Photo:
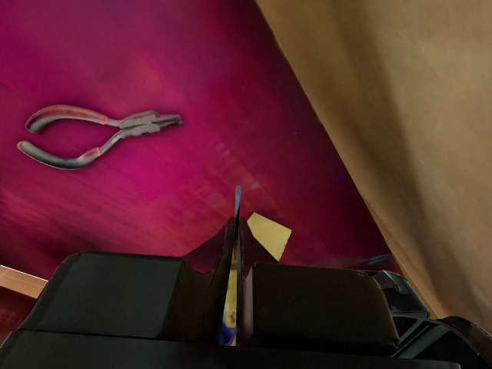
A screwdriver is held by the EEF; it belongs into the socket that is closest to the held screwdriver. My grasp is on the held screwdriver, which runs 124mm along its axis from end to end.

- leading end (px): (231, 317)
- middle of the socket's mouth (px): (219, 327)
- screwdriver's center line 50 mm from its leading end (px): (233, 275)
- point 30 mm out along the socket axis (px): (222, 310)
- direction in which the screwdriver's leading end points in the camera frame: [-0.06, 0.88, 0.48]
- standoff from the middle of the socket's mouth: 1.7 mm
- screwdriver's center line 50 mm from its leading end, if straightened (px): (240, 287)
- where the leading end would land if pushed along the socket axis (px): (231, 318)

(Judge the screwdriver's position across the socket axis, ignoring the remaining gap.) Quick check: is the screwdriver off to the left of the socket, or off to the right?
It's off to the right.

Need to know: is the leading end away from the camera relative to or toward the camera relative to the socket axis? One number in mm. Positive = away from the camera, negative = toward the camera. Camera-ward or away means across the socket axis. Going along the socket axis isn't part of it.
8.7

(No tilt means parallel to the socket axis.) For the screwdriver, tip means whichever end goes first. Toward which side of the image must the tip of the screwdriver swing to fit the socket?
Left

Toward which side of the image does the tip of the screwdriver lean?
Right

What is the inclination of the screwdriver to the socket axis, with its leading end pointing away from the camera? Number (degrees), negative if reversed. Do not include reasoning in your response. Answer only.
-9

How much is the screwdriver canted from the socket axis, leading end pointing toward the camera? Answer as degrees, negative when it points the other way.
9
